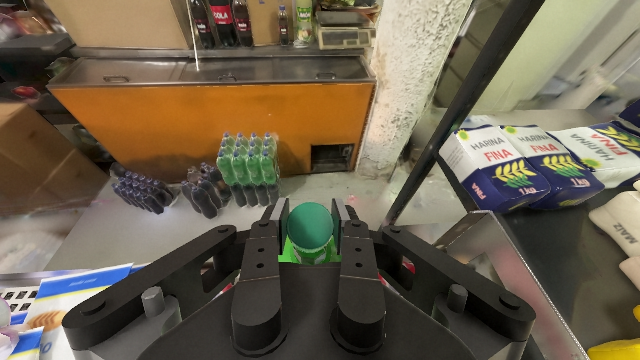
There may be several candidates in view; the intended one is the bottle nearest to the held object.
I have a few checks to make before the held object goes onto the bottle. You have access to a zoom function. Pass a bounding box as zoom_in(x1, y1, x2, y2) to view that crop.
zoom_in(250, 190, 350, 290)
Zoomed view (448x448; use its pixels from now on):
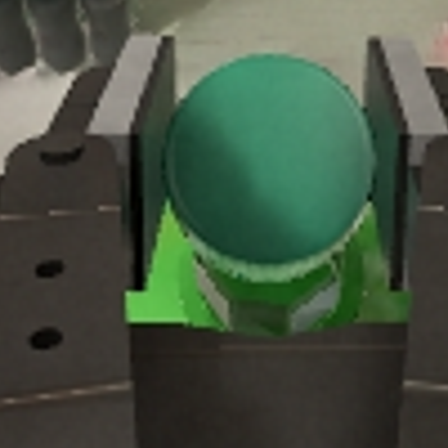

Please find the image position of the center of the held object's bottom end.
(269,175)

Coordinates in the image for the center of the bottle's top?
(272,237)

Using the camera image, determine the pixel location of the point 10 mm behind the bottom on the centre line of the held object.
(269,162)

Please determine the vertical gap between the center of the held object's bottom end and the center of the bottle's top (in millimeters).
14.4

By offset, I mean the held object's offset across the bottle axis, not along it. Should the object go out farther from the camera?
No

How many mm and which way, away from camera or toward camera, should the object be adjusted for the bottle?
3.7 mm toward the camera.

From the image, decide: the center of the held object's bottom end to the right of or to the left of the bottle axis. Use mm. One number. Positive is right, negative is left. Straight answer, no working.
-0.6

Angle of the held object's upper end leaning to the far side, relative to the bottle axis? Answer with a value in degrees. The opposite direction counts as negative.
-16.5

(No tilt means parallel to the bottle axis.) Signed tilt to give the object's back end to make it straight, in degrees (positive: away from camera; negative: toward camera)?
+16.5°

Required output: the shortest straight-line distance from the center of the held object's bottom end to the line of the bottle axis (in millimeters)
3.8
